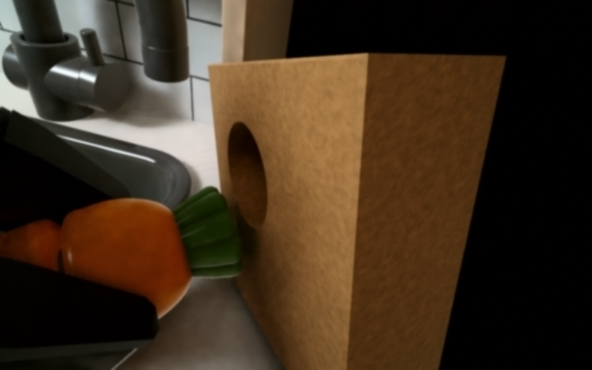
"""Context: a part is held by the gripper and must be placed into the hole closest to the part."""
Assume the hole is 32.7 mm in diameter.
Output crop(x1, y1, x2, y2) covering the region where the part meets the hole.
crop(40, 30, 340, 330)
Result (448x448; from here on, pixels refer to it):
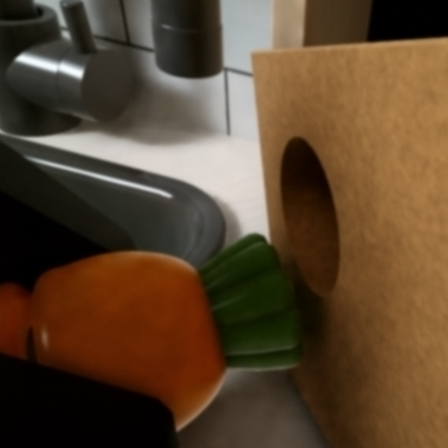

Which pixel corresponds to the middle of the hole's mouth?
(306, 218)

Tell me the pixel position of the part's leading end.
(293, 292)

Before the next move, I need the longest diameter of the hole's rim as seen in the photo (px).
162 px

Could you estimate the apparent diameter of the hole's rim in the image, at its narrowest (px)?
52 px

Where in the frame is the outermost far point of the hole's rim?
(285, 227)

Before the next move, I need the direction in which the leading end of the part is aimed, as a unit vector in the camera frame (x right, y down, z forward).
[0.87, -0.26, 0.43]

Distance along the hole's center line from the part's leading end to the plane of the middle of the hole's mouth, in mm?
2.0 mm

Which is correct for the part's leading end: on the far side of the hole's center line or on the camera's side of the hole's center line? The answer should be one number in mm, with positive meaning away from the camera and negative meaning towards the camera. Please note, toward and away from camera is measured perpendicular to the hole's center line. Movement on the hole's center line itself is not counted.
14.6

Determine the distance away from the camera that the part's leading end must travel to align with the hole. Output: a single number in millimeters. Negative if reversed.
-14.6

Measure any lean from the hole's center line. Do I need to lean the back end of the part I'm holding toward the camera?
Yes.

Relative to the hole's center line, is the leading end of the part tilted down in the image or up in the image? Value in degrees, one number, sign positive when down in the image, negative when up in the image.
-4

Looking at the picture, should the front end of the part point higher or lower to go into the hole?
lower
